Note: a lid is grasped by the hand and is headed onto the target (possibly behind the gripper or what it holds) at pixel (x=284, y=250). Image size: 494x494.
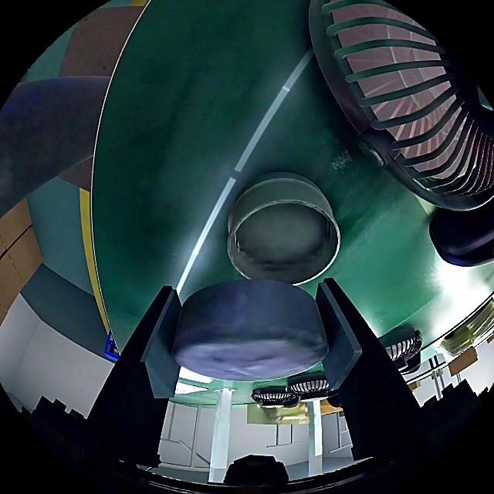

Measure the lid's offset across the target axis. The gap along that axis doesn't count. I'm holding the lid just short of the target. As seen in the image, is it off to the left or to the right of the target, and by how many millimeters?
To the left, 17.7 mm
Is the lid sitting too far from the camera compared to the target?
Yes
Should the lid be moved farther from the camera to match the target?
No
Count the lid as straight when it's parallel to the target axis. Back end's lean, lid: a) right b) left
a
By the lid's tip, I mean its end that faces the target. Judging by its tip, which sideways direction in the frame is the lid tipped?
Left
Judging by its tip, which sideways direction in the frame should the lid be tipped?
Right
